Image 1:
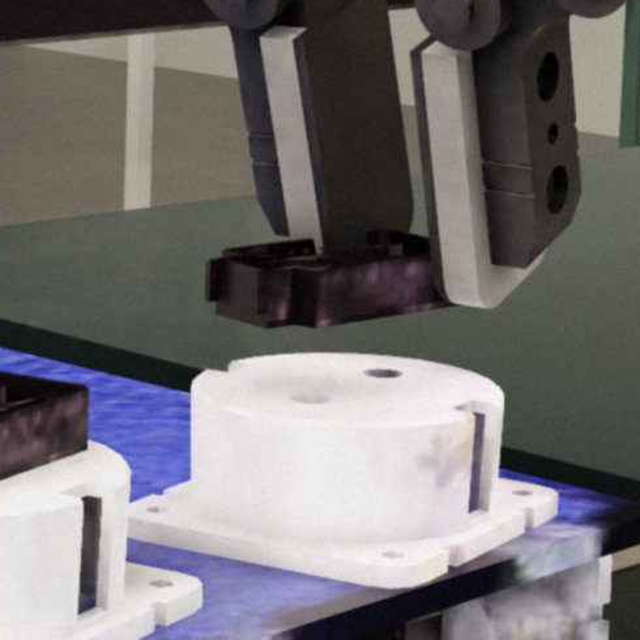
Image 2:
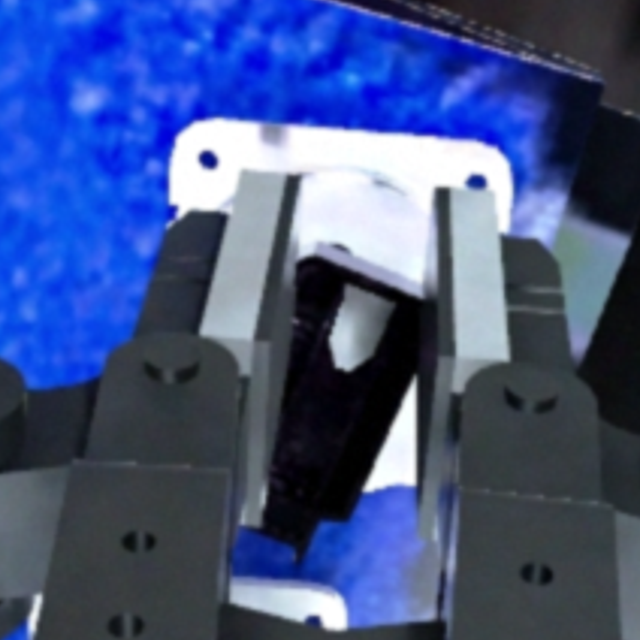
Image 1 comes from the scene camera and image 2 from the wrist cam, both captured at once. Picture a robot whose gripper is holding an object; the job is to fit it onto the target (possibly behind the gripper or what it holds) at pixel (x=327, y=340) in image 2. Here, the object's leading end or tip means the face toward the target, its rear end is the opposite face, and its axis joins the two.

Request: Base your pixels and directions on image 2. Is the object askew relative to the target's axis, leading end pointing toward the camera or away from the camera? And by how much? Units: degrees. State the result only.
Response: toward, 1°
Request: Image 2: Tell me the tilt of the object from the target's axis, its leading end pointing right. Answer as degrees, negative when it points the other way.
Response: 0
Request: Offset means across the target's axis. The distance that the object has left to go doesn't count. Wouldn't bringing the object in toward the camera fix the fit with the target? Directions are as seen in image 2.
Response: Yes
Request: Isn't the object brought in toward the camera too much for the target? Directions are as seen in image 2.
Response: No
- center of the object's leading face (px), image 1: (336, 305)
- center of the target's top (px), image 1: (347, 385)
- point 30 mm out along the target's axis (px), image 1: (356, 161)
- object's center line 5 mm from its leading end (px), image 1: (338, 268)
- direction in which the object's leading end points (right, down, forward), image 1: [-0.04, 0.99, 0.15]
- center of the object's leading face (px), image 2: (318, 390)
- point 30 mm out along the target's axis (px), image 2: (316, 412)
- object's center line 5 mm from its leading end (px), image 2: (317, 403)
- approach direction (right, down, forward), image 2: [0.00, -0.28, 0.96]
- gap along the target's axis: 11 mm
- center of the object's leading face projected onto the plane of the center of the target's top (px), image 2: (322, 364)
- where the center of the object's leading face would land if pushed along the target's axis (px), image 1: (333, 389)
